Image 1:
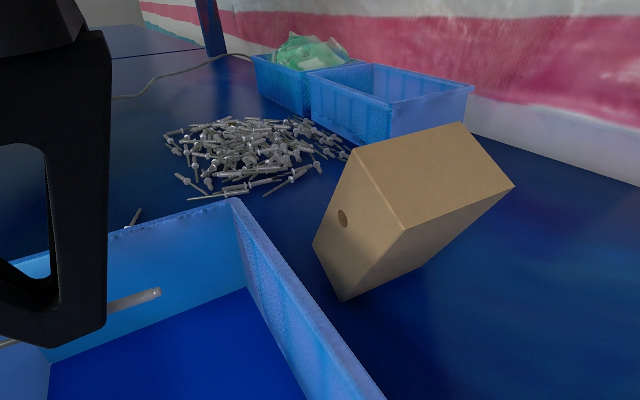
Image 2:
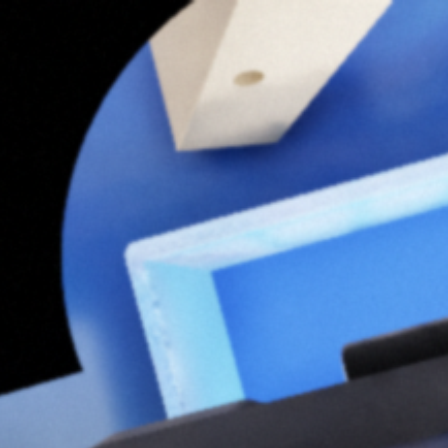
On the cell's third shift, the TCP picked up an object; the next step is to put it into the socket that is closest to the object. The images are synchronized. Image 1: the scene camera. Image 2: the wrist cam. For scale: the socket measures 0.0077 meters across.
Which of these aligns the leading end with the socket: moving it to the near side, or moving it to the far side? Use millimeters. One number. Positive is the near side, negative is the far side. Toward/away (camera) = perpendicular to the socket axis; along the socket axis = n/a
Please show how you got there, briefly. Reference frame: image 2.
Image 2: leading end at (346, 352), socket at (248, 78)
Image 1: leading end at (162, 290), socket at (342, 218)
Let g be the gap along the axis, d the offset away from image 2's camera, and s the offset to the right in image 2
s ≈ 6.4 mm
In image 2 it looks 61.9 mm out along the axis: 0.91 g + 0.41 d - 0.01 s = 61.9
In image 1 it looks 2.7 mm across the axis (down is positive): 0.71 d + 0.7 s = 2.7
Solving: g = 69.2 mm, d = -2.5 mm
Answer: -2.5
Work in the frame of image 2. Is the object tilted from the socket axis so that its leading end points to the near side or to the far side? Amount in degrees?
1 deg to the far side
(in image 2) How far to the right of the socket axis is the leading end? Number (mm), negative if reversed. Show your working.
Leading end at (346, 352), socket at (248, 78)
Gap along the axis ≈ 69.3 mm
Pushed straight in, it lands at (273, 67)
Its miss has a component of 27.0 px right
Scale that way ≈ 4.21 px/mm
Offset = 27.0 / 4.21 = 6.4 mm
Answer: +6.4
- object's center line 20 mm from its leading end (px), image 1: (88, 315)
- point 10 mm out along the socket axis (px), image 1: (320, 226)
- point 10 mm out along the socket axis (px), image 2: (258, 118)
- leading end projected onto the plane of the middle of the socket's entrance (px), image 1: (351, 222)
